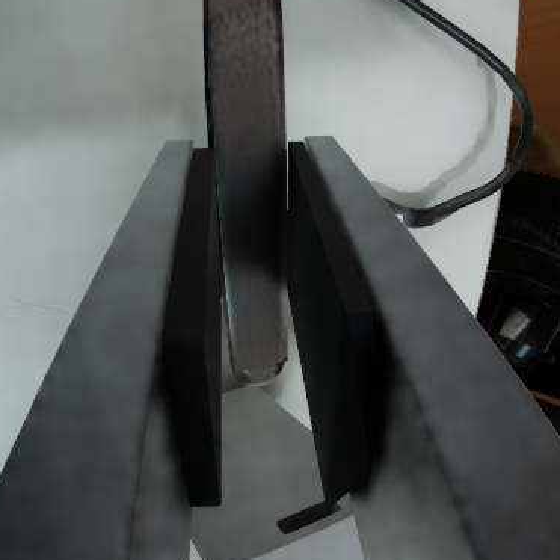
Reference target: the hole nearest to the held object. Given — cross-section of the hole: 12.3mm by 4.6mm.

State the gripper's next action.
Tilt the held object's tail end 4° left and 9° to the far side, pivoting on its leading end. Roll it 8° counterclockwise, as seen from its tail end. Move the held object 4.9 mm right and 3.0 mm to the near side. Then guide it straight in.

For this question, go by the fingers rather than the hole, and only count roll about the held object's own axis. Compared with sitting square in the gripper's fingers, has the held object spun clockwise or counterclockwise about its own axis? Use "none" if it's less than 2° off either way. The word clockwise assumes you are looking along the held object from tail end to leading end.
counterclockwise

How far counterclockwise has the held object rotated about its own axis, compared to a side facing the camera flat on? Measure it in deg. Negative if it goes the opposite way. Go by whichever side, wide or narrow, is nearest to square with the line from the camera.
15

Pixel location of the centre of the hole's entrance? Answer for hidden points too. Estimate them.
[308, 516]

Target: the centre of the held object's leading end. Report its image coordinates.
[260, 385]

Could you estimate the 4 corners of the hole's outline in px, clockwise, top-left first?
[273, 522], [330, 497], [343, 509], [284, 535]

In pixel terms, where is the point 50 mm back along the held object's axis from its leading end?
[239, 80]

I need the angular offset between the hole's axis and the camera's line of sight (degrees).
48°

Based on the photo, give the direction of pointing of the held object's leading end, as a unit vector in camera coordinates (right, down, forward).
[0.06, 0.98, 0.20]

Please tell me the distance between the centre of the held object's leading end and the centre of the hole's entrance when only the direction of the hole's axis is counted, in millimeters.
28.7 mm

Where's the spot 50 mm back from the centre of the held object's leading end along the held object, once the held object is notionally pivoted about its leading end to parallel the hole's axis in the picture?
[214, 85]

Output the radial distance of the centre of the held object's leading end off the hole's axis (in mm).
5.8 mm
